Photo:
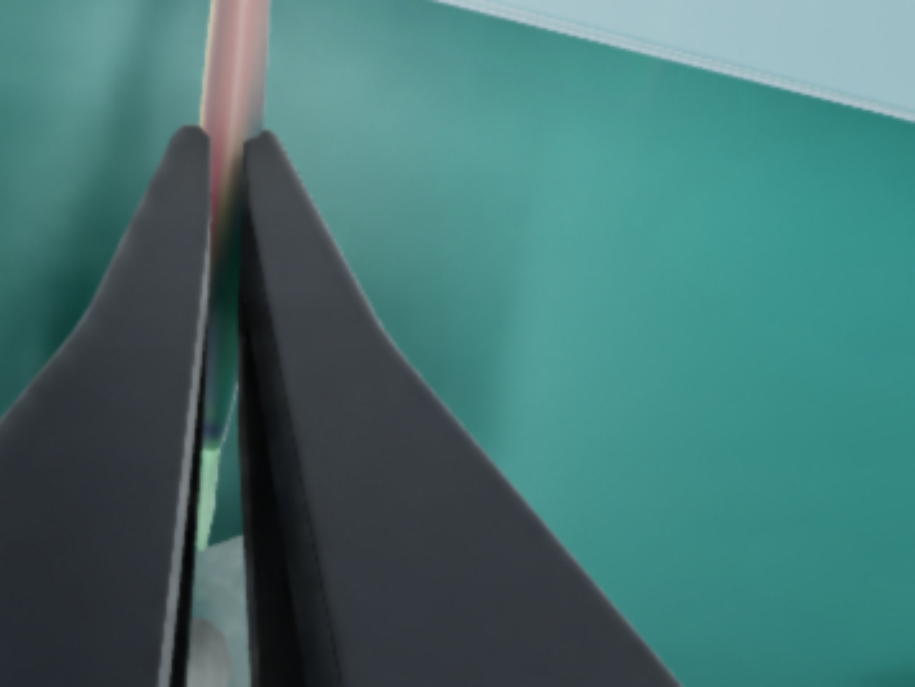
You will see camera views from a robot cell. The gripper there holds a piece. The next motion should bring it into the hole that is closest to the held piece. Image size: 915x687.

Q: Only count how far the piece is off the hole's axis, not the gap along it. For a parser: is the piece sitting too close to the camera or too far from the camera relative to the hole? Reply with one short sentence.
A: It is too far from the camera.
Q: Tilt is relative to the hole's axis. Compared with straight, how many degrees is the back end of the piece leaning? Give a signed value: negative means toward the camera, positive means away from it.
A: +8°
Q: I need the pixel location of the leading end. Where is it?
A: [201, 546]
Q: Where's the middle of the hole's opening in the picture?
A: [194, 658]
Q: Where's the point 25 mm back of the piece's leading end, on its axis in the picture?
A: [217, 332]
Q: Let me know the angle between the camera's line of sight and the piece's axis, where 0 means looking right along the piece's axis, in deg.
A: 42
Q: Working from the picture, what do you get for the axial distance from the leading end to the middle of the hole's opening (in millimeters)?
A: 11.6
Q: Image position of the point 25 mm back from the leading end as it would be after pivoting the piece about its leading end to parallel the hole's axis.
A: [216, 360]
